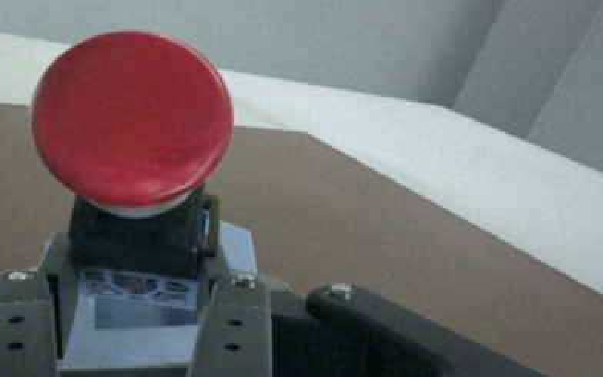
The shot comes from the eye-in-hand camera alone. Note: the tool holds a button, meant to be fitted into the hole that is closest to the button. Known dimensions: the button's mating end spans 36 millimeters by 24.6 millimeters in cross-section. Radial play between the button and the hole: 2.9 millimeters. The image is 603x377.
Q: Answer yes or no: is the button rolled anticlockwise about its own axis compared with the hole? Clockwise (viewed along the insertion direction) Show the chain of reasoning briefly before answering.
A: Across its leading end, its midline runs from (86, 262) to (199, 277)
Matched to the hole, that would run from (85, 273) to (200, 267)
So it's rolled about 11° clockwise
So: no
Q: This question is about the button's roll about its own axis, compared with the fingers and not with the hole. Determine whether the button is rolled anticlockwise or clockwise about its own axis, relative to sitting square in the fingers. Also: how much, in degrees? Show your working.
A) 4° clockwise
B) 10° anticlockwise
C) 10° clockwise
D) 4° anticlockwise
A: Across its leading end, its midline runs from (86, 262) to (199, 277)
Square in the fingers, that would run from (85, 271) to (200, 268)
So it's rolled about 10° clockwise
So: C
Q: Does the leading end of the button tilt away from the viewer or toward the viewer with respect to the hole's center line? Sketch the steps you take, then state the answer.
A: If it were straight, the button would be seen about 34° from end-on
It's seen about 24° from end-on
Its tail end leans 34 - 24 = 10° toward the viewer, so its leading end points away from the viewer
So: away
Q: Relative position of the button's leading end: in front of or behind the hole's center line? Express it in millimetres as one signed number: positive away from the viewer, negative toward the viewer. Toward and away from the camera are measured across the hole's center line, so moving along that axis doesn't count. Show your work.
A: Leading end at (143, 270), hole at (149, 286)
Gap along the axis ≈ 15.1 mm
Pushed straight in, it lands at (145, 295)
Its miss has a component of 8.6 px toward the viewer
Scale that way ≈ 2.58 px/mm
Offset = 8.6 / 2.58 = 3.3 mm
So: -3.3
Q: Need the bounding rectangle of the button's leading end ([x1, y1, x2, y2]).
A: [79, 231, 204, 311]
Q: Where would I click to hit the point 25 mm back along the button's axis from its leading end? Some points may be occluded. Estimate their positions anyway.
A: (138, 232)
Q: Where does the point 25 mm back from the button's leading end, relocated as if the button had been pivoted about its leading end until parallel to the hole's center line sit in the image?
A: (137, 219)
